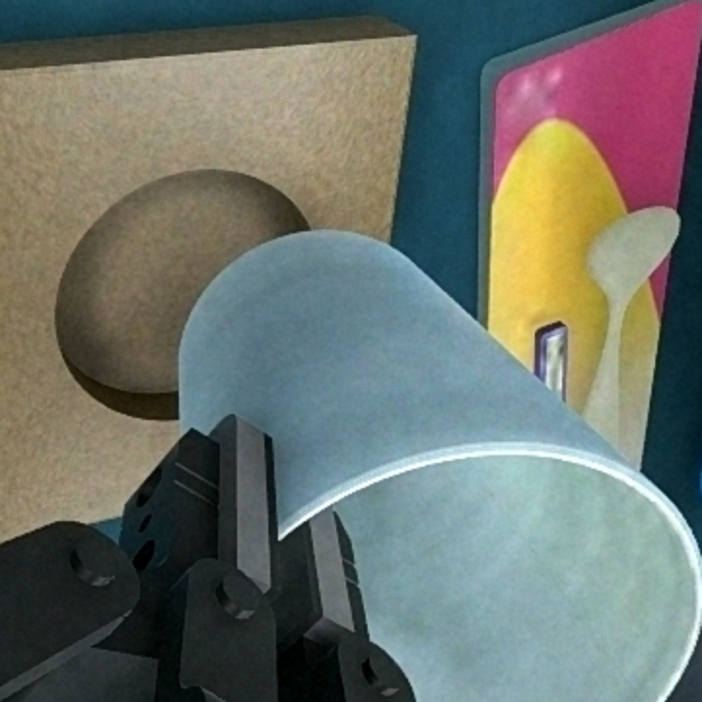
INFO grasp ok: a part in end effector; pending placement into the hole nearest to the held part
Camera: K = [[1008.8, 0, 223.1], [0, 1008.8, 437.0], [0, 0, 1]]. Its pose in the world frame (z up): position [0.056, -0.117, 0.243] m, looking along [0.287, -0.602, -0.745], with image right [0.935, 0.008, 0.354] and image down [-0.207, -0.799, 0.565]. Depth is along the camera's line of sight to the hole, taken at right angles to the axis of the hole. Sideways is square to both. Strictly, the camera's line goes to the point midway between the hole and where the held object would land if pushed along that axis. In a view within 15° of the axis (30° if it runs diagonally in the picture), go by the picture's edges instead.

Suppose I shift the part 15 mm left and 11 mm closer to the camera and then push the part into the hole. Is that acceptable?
Not yet. Swing the part's rear end 8 degrees right and 11 degrees farther from the camera, pivoting on its leading end. Then make that move, and push it straight in.

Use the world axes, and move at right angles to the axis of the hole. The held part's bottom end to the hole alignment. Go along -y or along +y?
+y

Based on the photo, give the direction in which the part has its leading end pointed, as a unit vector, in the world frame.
[0.23, -0.08, -0.97]

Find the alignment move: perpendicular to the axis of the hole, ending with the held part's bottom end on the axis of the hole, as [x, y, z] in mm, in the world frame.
[-18.8, 0.9, 0.0]

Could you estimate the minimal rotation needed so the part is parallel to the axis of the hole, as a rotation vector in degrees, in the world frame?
[5, 13, 0]
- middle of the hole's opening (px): (192, 304)
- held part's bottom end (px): (310, 354)
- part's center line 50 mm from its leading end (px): (363, 472)
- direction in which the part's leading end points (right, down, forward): [-0.13, -0.53, 0.84]
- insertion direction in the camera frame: [-0.35, -0.57, 0.75]
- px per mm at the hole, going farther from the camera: 3.3
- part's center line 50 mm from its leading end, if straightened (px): (415, 481)
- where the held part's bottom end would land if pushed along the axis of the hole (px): (261, 295)
